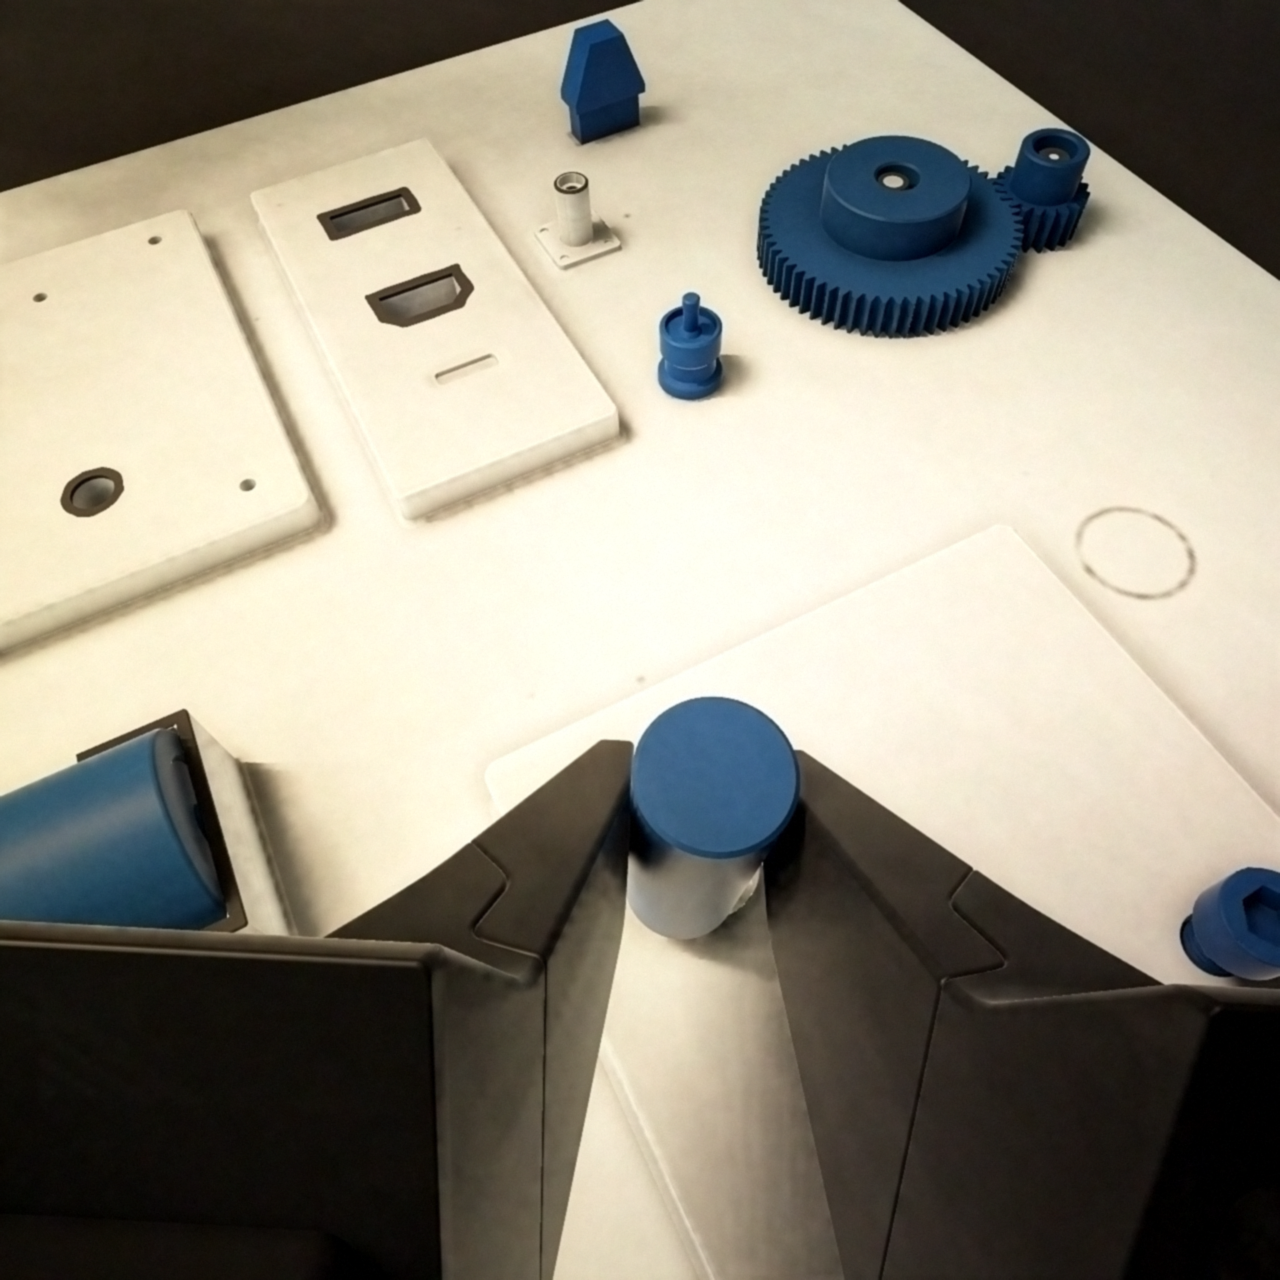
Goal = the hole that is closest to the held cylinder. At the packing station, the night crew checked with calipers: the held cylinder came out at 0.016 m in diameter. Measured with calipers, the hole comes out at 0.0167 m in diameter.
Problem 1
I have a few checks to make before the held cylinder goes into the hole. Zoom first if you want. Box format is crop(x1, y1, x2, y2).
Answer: crop(470, 630, 880, 1040)
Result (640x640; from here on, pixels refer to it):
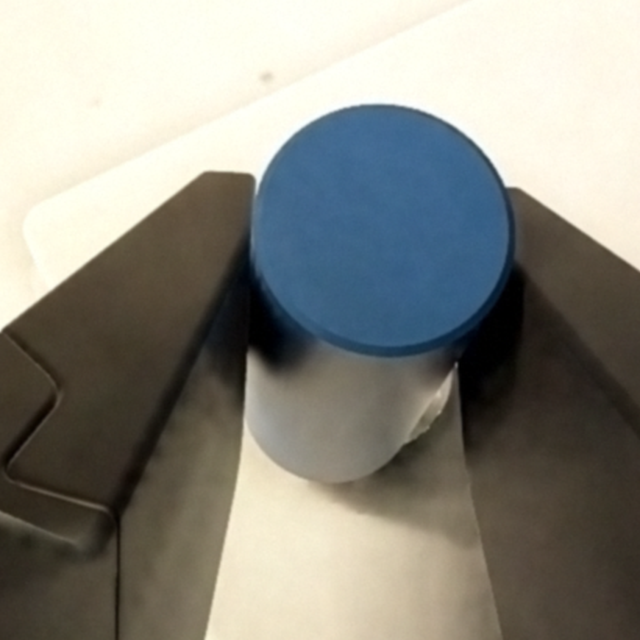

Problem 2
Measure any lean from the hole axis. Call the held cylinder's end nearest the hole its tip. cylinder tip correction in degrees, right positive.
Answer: 4

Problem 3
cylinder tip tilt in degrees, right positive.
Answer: -4

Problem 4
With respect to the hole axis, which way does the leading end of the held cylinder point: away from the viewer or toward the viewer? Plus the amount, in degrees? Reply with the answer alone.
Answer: away, 5°

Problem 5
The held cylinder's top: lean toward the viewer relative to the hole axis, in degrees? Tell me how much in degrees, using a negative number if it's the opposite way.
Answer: 5

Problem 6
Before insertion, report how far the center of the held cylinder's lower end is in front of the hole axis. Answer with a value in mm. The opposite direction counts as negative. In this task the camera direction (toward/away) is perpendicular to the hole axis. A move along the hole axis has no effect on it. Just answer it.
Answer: 5

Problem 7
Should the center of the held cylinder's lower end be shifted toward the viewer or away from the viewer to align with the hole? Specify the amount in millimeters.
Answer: away, 5 mm
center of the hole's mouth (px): [364, 364]
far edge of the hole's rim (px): [366, 281]
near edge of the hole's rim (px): [361, 452]
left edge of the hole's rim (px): [277, 359]
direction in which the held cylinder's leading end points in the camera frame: [-0.03, 0.44, 0.90]
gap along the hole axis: 8 mm
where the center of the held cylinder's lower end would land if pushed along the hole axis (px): [328, 415]
